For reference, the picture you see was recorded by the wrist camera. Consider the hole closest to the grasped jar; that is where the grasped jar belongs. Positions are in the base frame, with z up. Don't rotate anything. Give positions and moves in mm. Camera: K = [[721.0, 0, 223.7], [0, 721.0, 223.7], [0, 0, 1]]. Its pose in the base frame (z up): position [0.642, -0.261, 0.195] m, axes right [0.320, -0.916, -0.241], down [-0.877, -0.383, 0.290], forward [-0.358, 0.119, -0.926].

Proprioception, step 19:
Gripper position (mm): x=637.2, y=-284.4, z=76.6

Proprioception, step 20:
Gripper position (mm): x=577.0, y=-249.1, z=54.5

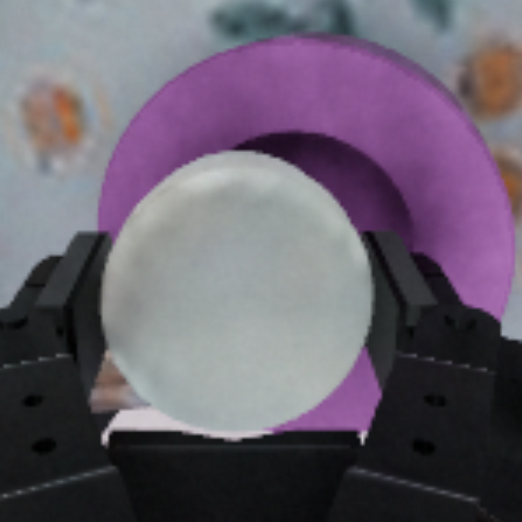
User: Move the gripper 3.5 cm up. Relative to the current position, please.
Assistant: x=0.0, y=0.0, z=35.0
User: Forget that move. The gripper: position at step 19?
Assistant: x=637.2, y=-284.4, z=76.6
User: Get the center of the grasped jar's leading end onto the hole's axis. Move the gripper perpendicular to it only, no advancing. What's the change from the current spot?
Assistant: x=3.9, y=-11.6, z=0.0
